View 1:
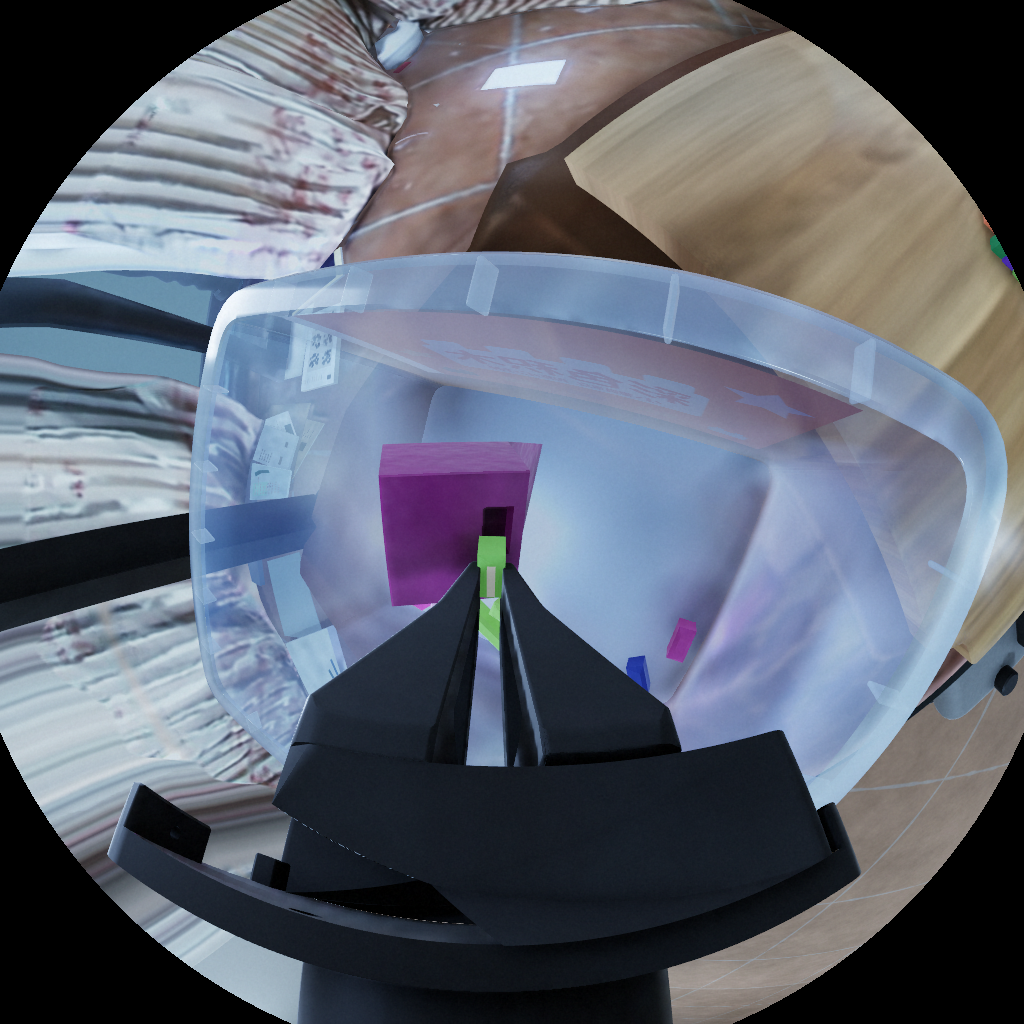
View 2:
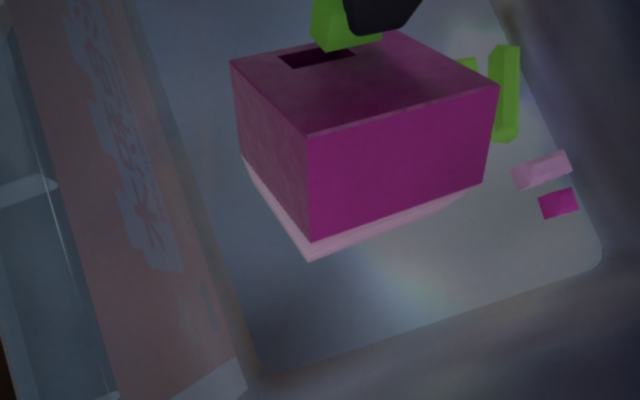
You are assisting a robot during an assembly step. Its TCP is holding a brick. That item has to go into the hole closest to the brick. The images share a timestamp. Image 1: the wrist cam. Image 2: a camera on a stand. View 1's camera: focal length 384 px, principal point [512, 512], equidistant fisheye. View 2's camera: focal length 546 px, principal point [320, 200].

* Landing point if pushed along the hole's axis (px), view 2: [345, 53]

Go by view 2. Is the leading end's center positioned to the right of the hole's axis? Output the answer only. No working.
Yes
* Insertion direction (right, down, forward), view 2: [0.02, 0.80, 0.59]
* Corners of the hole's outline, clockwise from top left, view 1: [483, 507], [514, 506], [509, 553], [480, 555]
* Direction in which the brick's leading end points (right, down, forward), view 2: [-0.11, 0.66, 0.74]

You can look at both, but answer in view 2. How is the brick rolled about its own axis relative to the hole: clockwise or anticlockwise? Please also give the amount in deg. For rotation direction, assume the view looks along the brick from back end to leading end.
3° anticlockwise

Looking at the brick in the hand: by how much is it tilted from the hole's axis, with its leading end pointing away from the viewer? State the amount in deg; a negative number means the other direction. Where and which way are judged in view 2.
12
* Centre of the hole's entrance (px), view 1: [497, 531]
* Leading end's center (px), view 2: [345, 37]
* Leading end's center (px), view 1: [491, 557]
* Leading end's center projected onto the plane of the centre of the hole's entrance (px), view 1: [489, 550]
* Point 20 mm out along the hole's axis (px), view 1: [513, 570]
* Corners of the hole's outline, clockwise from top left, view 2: [277, 56], [338, 43], [357, 55], [293, 69]

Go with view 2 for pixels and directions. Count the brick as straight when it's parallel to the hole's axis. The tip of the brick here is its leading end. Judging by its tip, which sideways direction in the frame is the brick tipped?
Left

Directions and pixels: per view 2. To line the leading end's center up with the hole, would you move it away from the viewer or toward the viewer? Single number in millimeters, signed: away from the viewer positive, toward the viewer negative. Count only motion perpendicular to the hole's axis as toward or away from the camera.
-1

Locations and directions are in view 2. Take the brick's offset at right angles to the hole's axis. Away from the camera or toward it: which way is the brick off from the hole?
away
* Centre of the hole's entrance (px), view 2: [317, 55]
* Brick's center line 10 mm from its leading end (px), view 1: [491, 578]
